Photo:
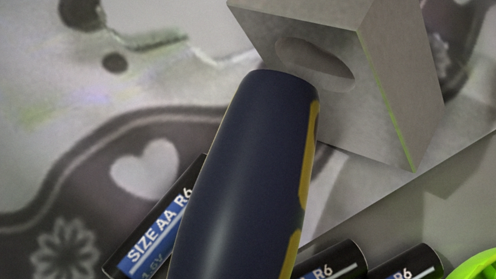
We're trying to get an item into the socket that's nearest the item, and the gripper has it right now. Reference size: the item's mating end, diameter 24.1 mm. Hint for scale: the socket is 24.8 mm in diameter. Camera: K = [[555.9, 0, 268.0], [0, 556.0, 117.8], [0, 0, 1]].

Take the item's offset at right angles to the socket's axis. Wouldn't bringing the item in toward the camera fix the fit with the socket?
No
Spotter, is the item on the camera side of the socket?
Yes
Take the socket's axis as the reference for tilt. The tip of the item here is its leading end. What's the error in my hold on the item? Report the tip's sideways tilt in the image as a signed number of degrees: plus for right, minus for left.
-14°
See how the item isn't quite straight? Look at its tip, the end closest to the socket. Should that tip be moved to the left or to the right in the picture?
Right
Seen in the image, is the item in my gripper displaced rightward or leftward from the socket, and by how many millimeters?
Leftward, 5.0 mm
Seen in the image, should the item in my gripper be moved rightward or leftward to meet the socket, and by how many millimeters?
Rightward, 5.0 mm
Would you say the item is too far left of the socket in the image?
Yes
